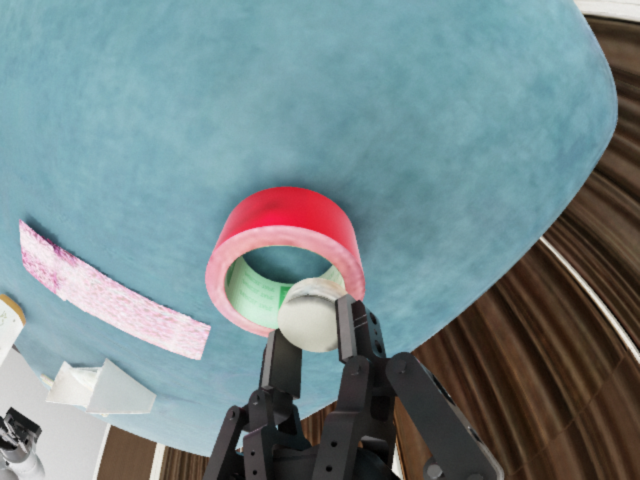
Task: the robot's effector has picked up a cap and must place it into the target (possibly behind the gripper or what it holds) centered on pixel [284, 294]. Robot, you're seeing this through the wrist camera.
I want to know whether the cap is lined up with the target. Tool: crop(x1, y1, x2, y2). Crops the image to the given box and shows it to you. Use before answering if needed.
crop(170, 150, 460, 440)
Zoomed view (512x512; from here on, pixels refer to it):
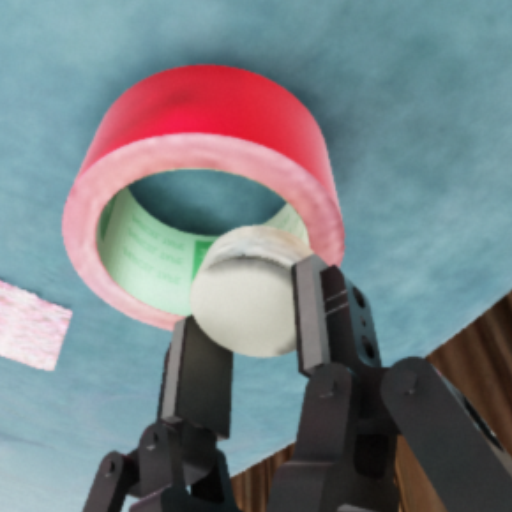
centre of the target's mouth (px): [201, 255]
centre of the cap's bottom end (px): [263, 277]
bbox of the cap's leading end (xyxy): [204, 224, 324, 323]
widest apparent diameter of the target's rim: 216 px
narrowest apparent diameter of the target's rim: 149 px
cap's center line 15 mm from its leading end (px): [255, 305]
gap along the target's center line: 1.0 cm
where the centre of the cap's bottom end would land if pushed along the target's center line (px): [262, 255]
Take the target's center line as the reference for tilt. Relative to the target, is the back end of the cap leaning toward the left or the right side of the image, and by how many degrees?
Toward the left side, 12 degrees
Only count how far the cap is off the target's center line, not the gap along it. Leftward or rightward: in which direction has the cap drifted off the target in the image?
Rightward
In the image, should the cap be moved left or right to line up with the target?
Left
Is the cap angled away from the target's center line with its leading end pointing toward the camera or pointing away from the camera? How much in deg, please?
away, 13°
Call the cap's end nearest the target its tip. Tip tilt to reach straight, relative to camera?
13° toward the camera.
